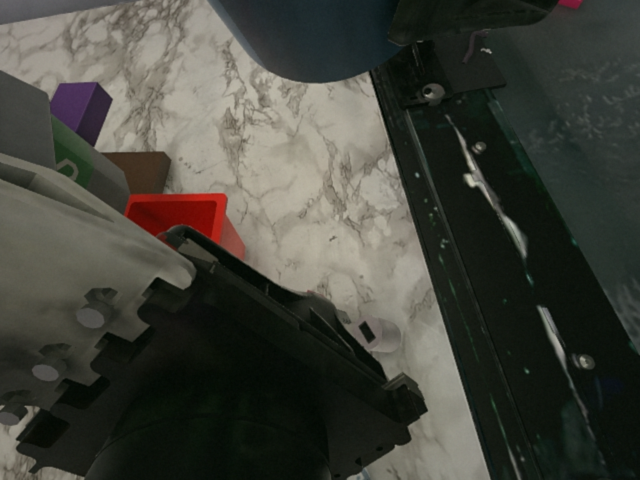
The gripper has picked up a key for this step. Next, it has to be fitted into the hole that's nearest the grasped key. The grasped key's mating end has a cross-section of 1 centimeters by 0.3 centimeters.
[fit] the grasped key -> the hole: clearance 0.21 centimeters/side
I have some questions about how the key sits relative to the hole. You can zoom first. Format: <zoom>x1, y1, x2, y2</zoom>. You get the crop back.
<zoom>310, 260, 410, 360</zoom>
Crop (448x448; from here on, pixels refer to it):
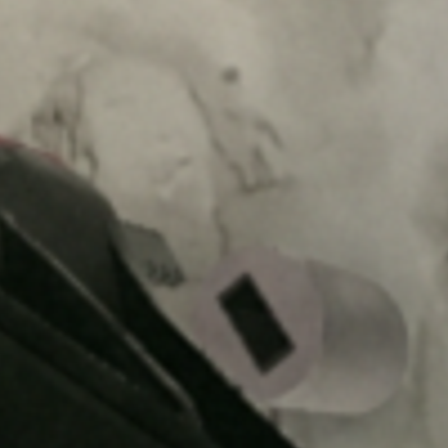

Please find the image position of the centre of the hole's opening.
(254,322)

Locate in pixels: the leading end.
(176,262)

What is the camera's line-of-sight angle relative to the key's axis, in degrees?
32

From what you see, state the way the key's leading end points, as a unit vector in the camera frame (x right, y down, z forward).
[0.59, 0.35, 0.73]

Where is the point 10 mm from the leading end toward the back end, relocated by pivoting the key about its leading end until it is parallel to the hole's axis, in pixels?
(143,254)

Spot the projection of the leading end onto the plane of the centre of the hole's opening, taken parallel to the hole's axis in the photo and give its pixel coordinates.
(254,282)

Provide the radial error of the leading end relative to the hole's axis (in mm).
6.9
